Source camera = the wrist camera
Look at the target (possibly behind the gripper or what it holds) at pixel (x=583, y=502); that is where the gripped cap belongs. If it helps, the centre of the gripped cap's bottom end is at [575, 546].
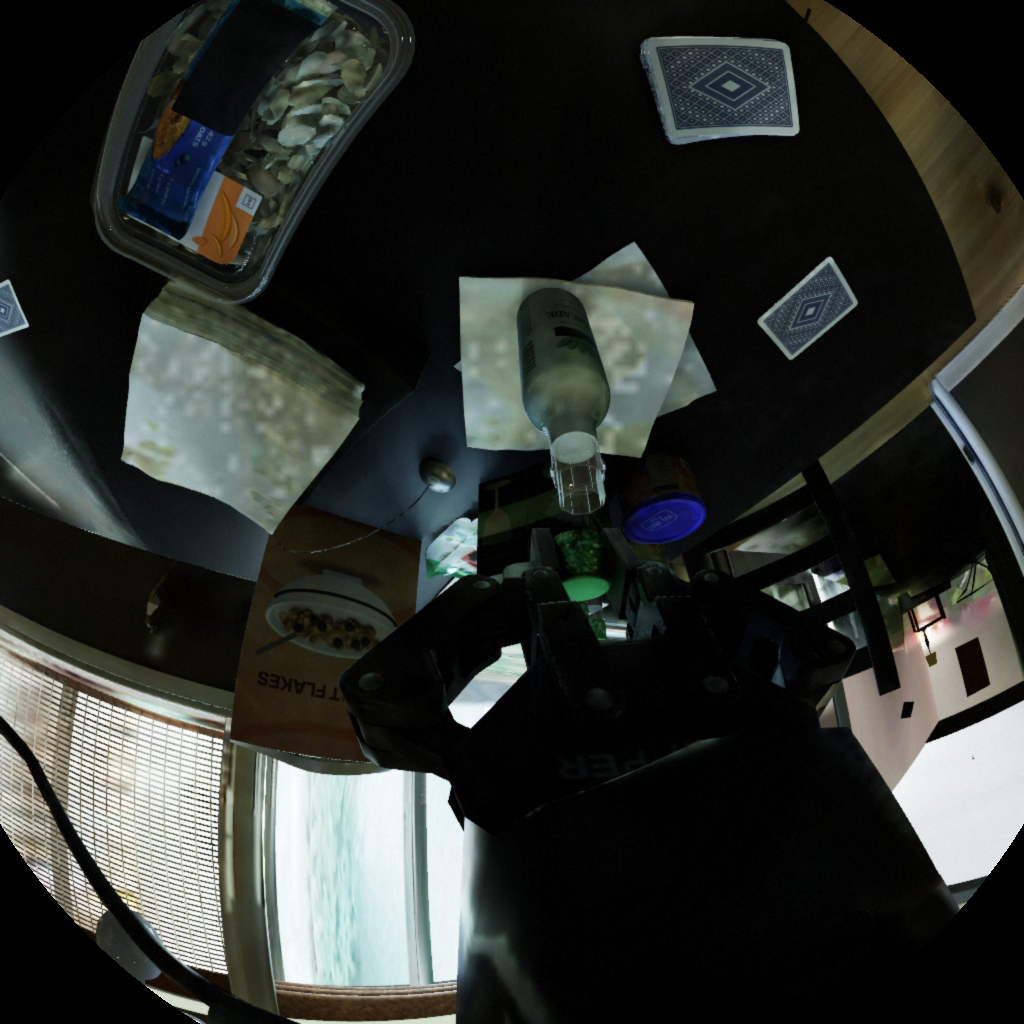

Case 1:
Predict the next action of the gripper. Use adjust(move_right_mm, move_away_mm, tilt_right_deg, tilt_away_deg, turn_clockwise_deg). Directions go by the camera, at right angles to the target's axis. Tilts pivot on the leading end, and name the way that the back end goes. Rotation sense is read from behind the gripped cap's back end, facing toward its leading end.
adjust(5.4, -0.2, -2, 2, 0)
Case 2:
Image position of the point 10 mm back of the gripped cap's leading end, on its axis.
[578, 567]
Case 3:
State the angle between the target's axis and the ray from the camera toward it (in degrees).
56
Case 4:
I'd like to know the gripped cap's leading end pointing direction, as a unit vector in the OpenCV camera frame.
[-0.04, -0.81, 0.58]
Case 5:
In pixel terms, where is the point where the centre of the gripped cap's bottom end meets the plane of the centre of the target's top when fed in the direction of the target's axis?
[570, 504]
